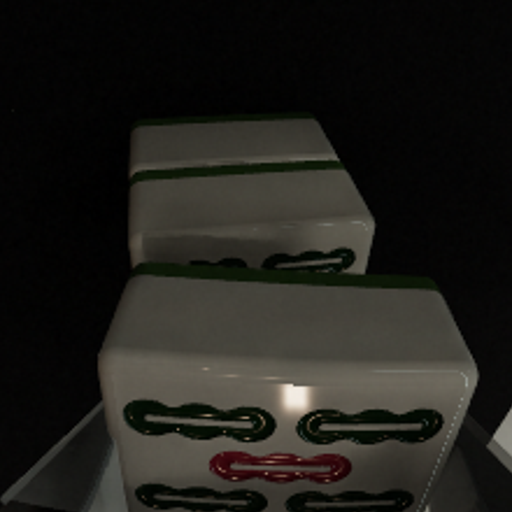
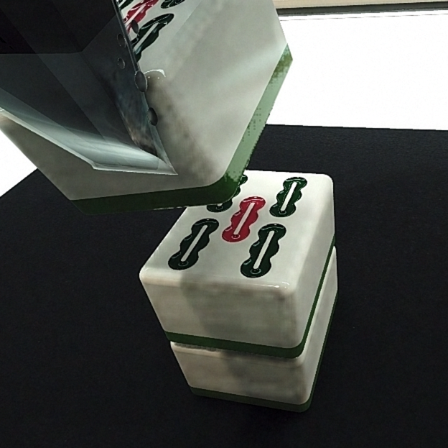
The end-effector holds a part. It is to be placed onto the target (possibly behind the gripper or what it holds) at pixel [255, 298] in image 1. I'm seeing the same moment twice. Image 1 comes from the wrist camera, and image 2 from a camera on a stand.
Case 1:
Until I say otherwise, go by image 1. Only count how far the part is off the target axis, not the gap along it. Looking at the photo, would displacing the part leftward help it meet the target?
Yes

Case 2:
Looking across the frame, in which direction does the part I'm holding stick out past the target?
To the right.

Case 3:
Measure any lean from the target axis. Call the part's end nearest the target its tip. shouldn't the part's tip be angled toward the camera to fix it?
yes

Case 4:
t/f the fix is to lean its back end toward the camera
false

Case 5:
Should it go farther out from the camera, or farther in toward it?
Farther out from the camera, 6 mm.

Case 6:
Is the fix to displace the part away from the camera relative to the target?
Yes

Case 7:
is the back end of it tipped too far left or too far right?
left

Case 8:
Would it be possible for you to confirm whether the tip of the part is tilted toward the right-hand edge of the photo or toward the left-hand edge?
It is tilted toward the right-hand edge.
